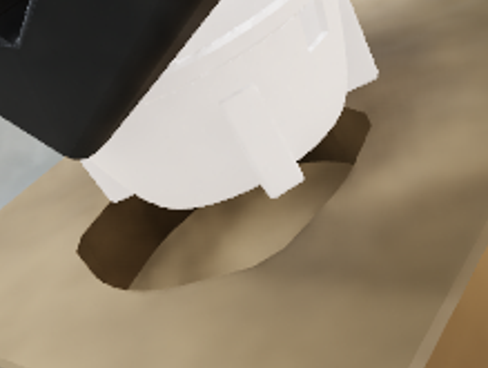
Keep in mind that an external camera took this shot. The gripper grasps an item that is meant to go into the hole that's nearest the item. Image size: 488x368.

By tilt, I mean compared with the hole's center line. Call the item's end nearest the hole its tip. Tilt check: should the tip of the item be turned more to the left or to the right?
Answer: left
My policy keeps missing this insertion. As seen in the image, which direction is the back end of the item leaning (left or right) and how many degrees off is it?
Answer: Left, 2 degrees
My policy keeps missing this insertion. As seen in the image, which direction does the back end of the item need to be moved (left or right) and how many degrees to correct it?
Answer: Right, 2 degrees
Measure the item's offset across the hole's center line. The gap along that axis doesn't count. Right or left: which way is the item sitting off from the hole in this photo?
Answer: right
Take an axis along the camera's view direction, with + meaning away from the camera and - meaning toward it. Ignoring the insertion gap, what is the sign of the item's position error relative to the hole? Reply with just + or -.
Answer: +
